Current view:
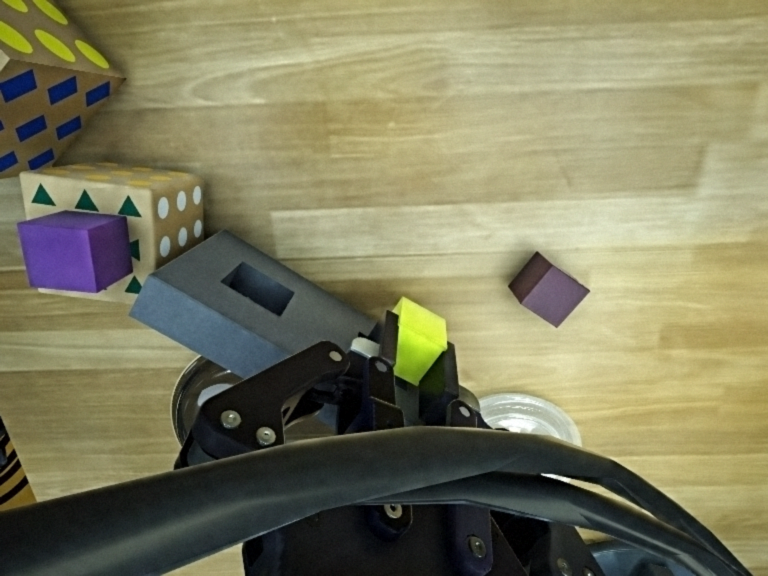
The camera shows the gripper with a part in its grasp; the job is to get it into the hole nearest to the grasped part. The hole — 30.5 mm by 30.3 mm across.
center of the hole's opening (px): (381, 359)
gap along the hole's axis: 5 mm
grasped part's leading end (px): (396, 359)
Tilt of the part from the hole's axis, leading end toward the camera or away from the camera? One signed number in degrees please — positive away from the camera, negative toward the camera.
7.9
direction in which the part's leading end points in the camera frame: [-0.49, 0.76, 0.43]
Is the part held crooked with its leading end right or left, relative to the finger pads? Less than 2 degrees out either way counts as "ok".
ok
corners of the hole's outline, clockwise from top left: (358, 331), (405, 359), (407, 391), (353, 360)
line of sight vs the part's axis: 57.8 degrees
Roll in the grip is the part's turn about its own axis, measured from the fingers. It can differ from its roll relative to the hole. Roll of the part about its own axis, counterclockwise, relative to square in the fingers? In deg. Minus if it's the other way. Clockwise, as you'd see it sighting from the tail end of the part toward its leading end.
-1.8
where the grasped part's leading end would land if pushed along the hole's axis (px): (390, 366)
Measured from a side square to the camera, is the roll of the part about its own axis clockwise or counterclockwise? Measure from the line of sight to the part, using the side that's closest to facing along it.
counterclockwise
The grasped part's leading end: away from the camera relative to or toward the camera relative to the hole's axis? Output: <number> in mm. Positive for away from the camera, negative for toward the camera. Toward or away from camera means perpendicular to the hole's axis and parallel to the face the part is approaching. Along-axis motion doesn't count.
0
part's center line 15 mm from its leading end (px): (411, 337)
